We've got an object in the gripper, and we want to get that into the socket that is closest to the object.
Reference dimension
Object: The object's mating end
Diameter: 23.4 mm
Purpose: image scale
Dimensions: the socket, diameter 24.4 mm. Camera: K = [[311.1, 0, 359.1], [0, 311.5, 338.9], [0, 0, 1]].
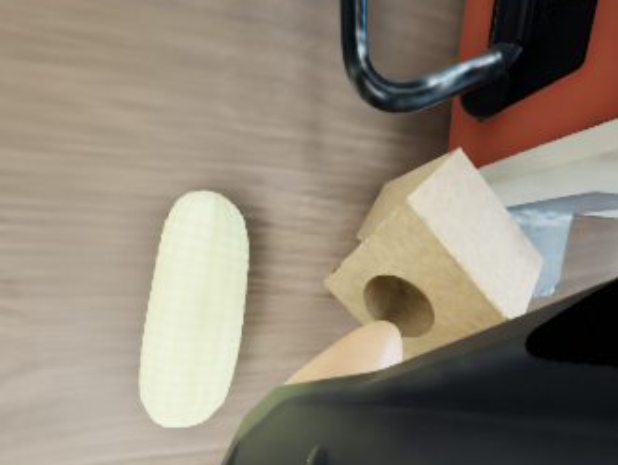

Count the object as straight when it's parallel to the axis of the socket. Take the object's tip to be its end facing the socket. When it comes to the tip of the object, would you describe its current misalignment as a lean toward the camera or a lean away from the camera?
Toward
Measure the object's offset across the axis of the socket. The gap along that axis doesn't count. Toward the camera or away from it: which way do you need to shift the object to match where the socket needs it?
Away
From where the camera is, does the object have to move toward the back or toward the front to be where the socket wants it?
back
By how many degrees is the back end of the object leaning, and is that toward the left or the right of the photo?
4.3°, toward the right.
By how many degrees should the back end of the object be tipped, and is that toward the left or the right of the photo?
4.3°, toward the left.
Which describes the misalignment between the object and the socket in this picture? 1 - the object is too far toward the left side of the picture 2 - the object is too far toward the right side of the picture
2
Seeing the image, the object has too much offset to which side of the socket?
The right
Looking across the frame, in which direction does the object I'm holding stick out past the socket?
To the right.
